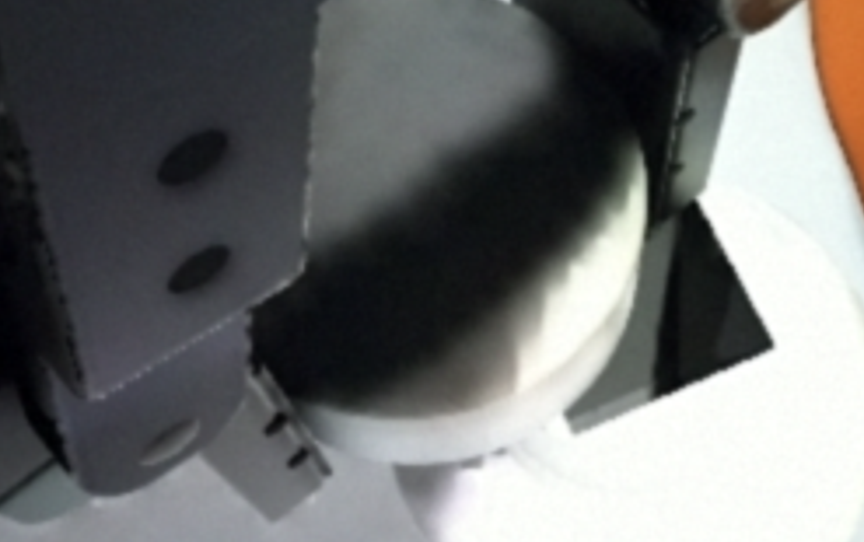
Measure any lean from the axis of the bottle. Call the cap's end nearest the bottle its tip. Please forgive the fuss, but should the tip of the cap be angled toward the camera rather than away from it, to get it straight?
Yes

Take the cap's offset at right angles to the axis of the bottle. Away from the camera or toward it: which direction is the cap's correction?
Toward the camera.

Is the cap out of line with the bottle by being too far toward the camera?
No

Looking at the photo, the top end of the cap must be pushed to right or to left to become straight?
left

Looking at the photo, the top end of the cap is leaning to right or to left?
right

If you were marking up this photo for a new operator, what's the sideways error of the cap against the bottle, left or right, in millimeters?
Left, 18 mm

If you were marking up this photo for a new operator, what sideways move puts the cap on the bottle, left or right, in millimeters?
Right, 18 mm

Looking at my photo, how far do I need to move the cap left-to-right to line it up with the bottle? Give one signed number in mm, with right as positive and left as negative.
+18 mm
